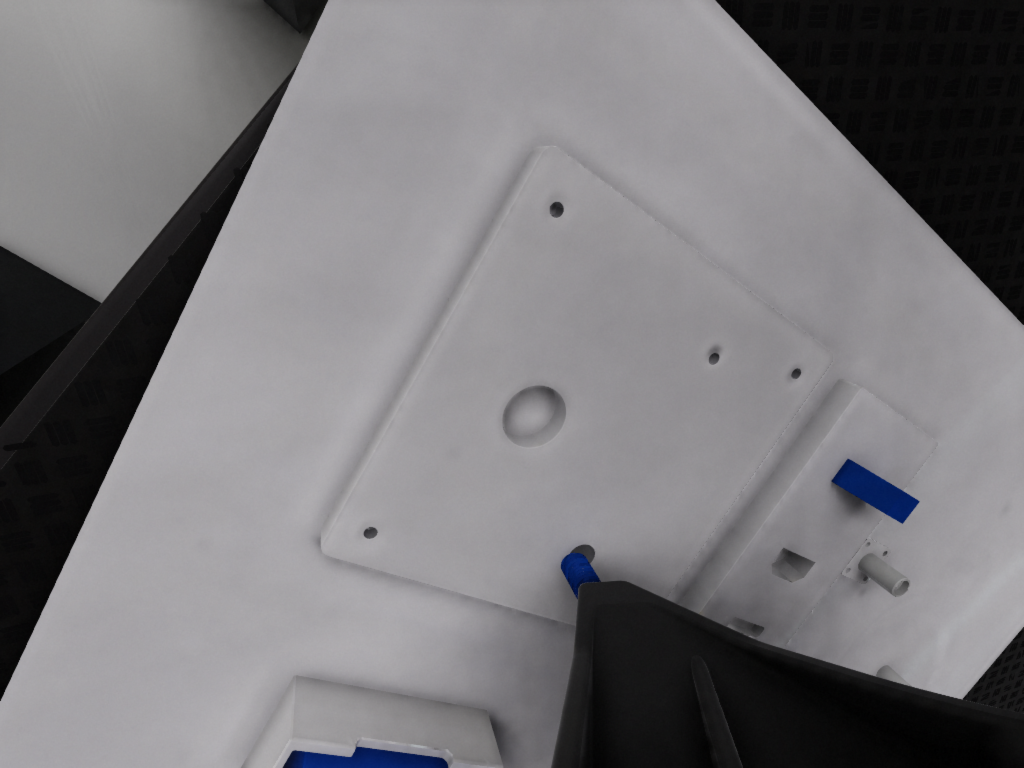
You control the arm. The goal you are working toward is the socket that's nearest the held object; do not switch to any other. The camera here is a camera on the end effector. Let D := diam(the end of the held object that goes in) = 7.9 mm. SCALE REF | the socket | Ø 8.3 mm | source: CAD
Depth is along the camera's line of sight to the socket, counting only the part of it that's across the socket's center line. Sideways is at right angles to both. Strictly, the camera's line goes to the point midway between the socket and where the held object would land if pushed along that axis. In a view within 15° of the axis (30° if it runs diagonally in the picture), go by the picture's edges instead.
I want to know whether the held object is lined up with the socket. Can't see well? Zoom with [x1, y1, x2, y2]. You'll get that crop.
[530, 510, 630, 610]
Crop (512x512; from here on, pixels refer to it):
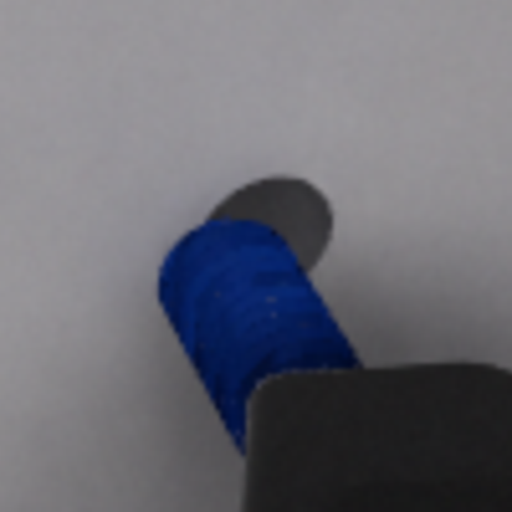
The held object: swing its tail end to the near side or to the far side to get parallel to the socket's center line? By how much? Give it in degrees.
8 degrees to the far side
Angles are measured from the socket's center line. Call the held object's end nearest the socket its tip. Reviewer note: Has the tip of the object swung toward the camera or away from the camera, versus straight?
The tip has swung 8° away from the camera.
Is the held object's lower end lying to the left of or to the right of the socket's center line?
Left
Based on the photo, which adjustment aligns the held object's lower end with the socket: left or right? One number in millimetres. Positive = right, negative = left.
2.9
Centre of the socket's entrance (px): (264, 241)
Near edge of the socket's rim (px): (235, 194)
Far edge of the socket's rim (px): (293, 287)
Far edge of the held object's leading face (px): (256, 325)
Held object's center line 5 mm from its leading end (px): (254, 326)
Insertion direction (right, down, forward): [-0.29, -0.35, 0.89]
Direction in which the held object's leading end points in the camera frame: [-0.22, -0.25, 0.94]
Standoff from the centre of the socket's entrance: 1.6 mm
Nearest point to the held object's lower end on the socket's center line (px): (276, 259)
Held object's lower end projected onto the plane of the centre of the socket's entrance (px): (213, 257)
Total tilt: 8 degrees
